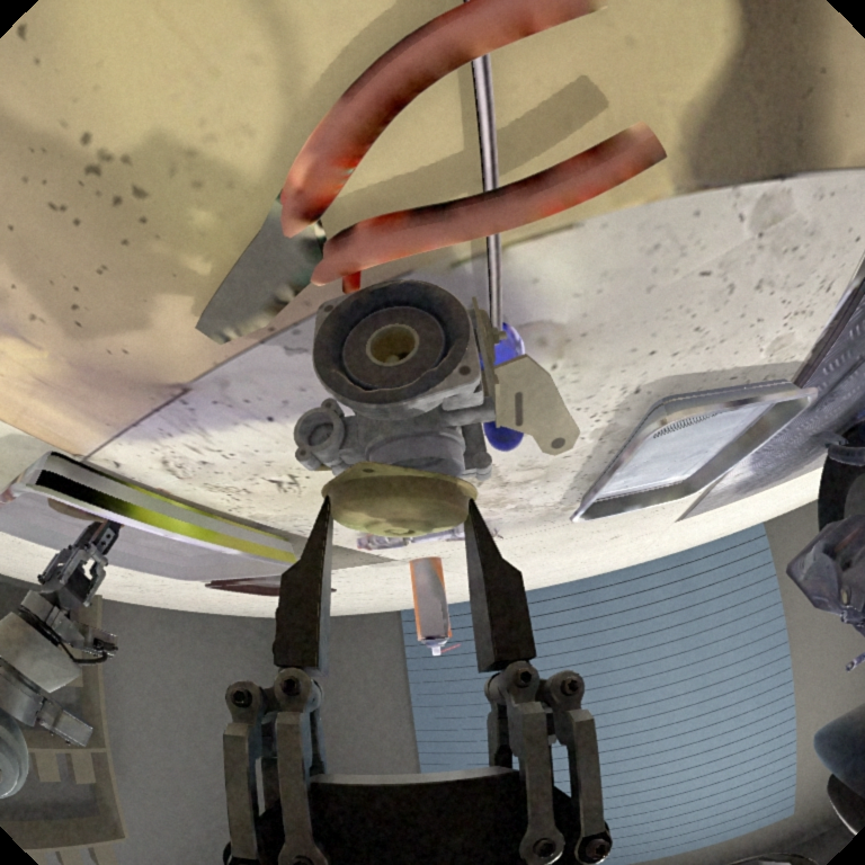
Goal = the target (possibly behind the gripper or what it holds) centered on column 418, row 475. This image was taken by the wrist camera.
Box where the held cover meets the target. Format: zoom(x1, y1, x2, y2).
zoom(270, 400, 520, 650)
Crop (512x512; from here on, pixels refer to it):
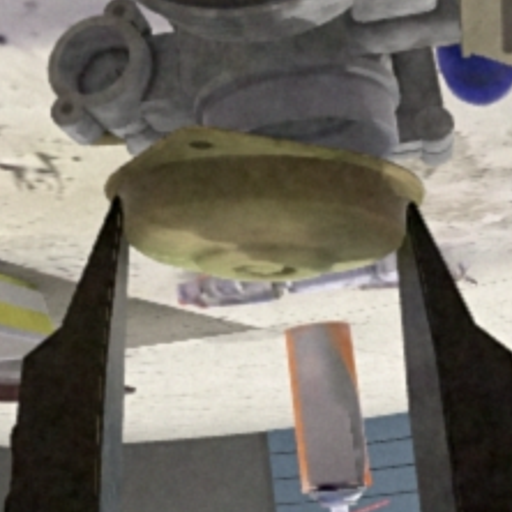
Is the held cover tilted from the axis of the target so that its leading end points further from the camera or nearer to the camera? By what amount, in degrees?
Nearer, 1.3°
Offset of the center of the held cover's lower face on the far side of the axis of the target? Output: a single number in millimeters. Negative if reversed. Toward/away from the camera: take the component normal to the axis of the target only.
-6.5
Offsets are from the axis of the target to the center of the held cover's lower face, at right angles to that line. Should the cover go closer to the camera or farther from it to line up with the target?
Farther
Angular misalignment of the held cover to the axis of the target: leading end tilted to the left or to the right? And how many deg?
Right, 5.6°
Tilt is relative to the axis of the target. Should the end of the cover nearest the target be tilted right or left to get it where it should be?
left
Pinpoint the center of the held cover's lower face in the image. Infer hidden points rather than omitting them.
[264, 198]
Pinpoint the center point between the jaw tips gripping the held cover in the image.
[263, 194]
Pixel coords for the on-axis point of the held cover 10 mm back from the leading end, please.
[264, 257]
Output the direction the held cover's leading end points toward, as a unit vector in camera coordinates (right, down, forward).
[-0.02, -0.90, 0.44]
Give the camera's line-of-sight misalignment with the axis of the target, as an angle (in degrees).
69.0°
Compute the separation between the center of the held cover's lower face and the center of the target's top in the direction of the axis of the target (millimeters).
9.5 mm
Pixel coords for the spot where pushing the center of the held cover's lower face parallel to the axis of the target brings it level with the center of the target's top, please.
[259, 144]
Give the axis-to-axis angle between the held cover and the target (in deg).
5.7°
